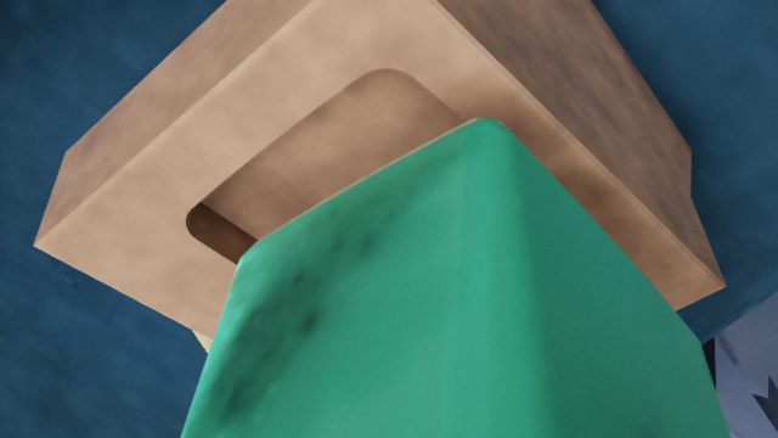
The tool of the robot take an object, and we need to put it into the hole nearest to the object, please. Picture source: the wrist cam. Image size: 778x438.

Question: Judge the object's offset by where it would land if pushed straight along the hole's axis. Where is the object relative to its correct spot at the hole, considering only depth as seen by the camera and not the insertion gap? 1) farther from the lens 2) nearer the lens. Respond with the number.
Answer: 2

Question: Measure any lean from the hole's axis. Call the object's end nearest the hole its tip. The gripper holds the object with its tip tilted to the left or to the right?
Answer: The tip is tilted to the right.

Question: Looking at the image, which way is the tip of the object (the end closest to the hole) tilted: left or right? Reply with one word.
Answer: right

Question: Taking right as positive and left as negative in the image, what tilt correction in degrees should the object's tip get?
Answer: -5°

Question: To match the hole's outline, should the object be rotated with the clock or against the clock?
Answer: against

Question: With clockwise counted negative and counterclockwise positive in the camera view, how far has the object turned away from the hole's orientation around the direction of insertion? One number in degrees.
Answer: -3°

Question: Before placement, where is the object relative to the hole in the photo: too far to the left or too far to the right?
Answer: It's too far to the right.

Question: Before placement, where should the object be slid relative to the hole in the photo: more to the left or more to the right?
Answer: It should be slid more to the left.
